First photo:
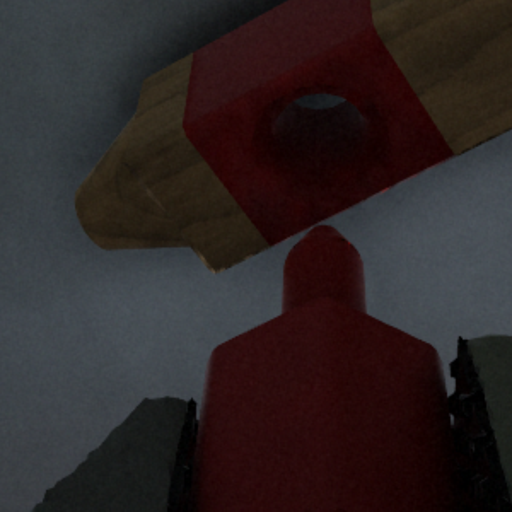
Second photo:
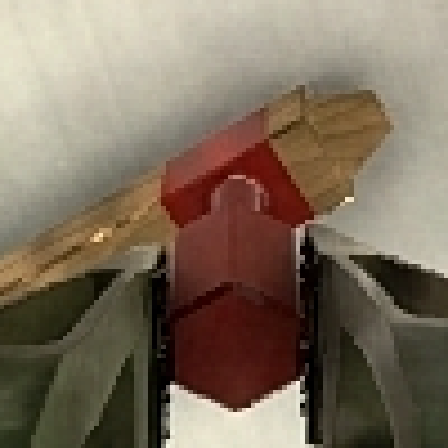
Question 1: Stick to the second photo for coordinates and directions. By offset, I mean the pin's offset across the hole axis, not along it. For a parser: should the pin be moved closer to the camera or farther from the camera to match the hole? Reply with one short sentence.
It should be moved farther from the camera.
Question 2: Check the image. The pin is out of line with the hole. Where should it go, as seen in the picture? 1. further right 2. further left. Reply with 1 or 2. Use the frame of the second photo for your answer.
1
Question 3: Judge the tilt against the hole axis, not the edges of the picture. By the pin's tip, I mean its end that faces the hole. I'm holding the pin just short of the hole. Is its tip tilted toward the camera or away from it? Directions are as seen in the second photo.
Toward the camera.
